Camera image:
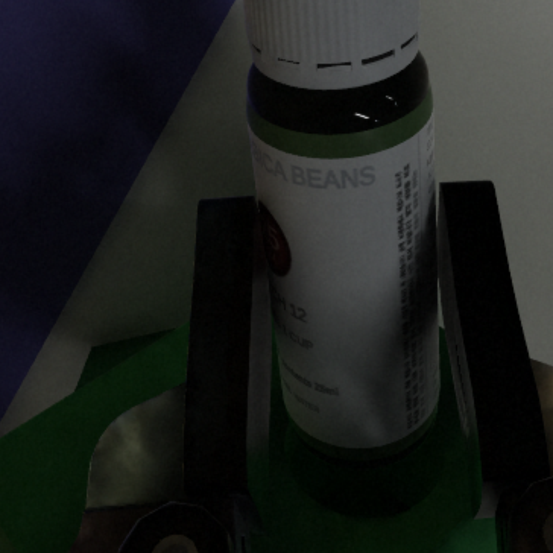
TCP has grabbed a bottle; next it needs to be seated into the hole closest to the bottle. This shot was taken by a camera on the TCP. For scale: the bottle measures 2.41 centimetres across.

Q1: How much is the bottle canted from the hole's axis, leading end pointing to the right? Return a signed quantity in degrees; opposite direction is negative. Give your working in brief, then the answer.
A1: Leading end at [363, 414]
50 mm back along its center line: [343, 149]
If it were straight, that would be at [375, 158]
The difference has a component of 33.4 px to the left
At about 7.61 px/mm, that's 33.4 / 7.61 = 4.4 mm
Its rear end leans asin(4.4 / 50) = 5° that way, so its leading end points to the right
Answer: +5

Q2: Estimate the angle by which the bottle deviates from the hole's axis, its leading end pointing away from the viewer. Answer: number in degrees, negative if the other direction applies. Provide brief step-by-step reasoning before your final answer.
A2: Leading end at [363, 414]
50 mm back along its center line: [343, 149]
If it were straight, that would be at [375, 158]
The difference has a component of 8.0 px away from the viewer
At about 4.58 px/mm, that's 8.0 / 4.58 = 1.7 mm
Its rear end leans asin(1.7 / 50) = 2° that way, so its leading end points toward the viewer
Answer: -2

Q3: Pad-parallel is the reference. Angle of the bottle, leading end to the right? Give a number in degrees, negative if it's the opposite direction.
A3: 0

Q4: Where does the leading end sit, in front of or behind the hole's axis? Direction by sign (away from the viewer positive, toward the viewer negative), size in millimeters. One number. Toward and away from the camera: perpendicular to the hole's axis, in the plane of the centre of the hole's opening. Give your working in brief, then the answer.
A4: Leading end at [363, 414], hole at [365, 443]
Gap along the axis ≈ 4.7 mm
Pushed straight in, it lands at [362, 434]
Its miss has a component of 9.1 px away from the viewer
Scale that way ≈ 5.39 px/mm
Offset = 9.1 / 5.39 = 1.7 mm
Answer: +1.7
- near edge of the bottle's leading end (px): [359, 477]
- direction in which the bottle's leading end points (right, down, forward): [0.07, 0.88, 0.47]
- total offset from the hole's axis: 1.8 mm
